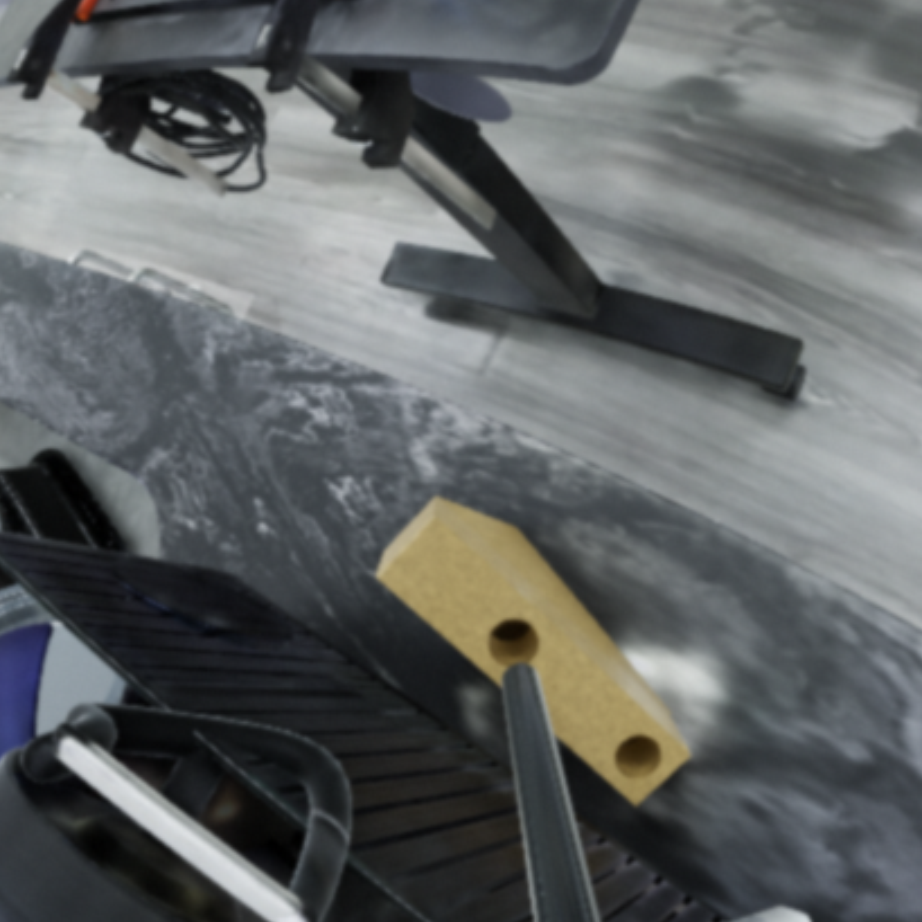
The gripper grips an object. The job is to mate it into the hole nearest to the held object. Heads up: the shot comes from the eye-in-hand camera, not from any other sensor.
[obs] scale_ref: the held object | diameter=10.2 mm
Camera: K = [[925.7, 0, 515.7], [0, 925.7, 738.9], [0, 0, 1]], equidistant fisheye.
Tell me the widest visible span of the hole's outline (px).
51
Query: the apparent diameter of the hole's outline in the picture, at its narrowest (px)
48
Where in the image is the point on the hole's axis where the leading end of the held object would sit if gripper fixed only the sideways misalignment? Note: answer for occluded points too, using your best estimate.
(516, 656)
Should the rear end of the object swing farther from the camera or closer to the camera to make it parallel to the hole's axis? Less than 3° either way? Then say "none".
none
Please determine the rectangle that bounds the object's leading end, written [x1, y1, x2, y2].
[501, 663, 539, 698]
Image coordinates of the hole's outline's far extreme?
(518, 667)
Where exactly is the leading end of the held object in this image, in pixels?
(520, 681)
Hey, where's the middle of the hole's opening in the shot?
(513, 643)
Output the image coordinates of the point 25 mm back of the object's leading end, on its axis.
(527, 717)
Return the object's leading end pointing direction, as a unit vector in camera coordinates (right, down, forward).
[-0.06, -0.40, 0.91]
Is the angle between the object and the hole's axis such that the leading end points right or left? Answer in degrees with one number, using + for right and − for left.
0.0
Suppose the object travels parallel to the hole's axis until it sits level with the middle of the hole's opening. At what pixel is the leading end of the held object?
(517, 666)
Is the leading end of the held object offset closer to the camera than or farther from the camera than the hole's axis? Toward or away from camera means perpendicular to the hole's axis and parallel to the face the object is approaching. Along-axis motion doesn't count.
farther
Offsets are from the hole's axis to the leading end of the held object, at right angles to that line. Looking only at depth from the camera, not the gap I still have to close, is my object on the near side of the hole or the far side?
It's on the far side.
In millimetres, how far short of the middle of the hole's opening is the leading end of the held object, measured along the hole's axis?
11.3 mm
